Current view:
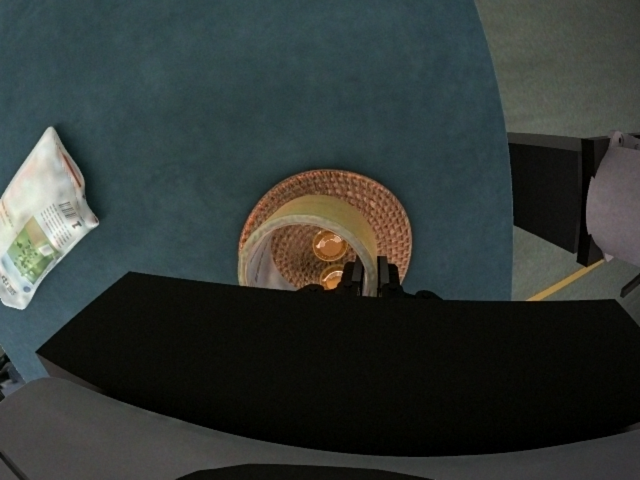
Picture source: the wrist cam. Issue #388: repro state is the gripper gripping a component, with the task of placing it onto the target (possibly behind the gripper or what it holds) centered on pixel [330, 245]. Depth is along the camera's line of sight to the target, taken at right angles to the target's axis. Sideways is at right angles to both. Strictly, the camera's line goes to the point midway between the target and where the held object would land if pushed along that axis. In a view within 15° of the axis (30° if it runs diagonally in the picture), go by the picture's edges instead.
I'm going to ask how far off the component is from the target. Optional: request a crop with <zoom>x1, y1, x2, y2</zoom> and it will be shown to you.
<zoom>210, 150, 410, 350</zoom>
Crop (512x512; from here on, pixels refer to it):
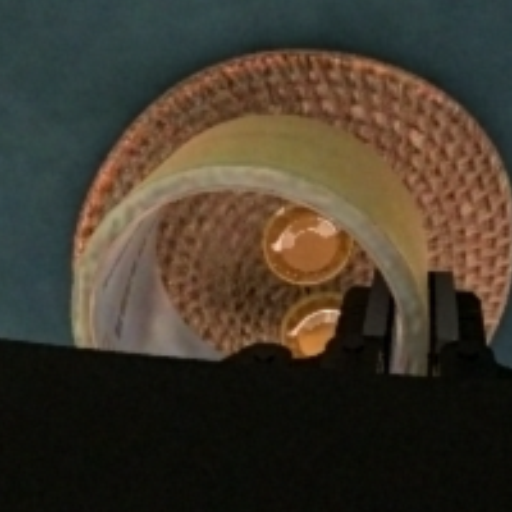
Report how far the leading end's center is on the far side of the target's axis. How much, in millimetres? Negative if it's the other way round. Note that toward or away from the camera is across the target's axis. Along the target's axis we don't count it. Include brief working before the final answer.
Leading end at (278, 260), target at (309, 245)
Gap along the axis ≈ 20.9 mm
Pushed straight on, it lands at (271, 237)
Its miss has a component of 21.6 px toward the camera
Scale that way ≈ 2.86 px/mm
Offset = 21.6 / 2.86 = 7.6 mm
=> -7.6
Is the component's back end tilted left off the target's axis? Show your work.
Leading end at (278, 260)
50 mm back along its center line: (244, 338)
If it were straight, that would be at (302, 332)
The difference has a component of 55.9 px left
At about 4.1 px/mm, that's 55.9 / 4.1 = 13.6 mm
Its back end leans asin(13.6 / 50) = 16° that way, so its leading end points right
=> Yes
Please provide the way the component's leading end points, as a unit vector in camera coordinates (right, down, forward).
[0.16, -0.35, 0.92]
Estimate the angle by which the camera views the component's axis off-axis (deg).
25°
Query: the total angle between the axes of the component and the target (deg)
16°
